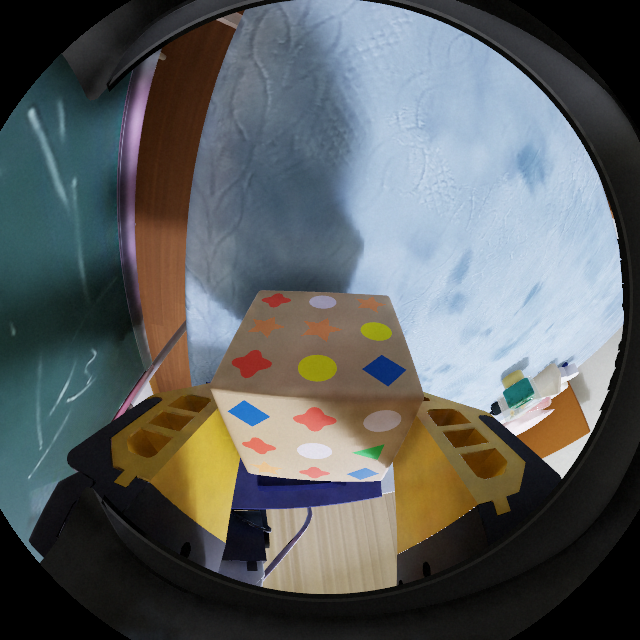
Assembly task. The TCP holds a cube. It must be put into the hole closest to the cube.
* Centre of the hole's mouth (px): [301, 447]
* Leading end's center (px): [318, 427]
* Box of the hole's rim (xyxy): [256, 403, 346, 491]
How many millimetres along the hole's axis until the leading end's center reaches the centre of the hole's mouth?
Unclear from nearly end-on: roughly 47 to 66 mm. A look from the side would help.
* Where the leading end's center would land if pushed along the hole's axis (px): [296, 436]
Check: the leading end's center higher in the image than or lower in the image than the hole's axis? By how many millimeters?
7.4 mm higher
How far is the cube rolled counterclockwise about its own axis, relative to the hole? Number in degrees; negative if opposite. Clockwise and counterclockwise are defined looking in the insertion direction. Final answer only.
-10
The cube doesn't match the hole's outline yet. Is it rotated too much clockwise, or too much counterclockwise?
It's rotated too much clockwise.
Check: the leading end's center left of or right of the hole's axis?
Left
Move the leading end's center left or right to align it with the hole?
Right
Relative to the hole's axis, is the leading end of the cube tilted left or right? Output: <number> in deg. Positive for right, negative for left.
13
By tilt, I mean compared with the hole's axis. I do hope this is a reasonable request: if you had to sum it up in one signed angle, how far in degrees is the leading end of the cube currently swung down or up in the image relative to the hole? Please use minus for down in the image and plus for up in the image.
-26°
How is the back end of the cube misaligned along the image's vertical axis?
Tilted up
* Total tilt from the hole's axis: 29°
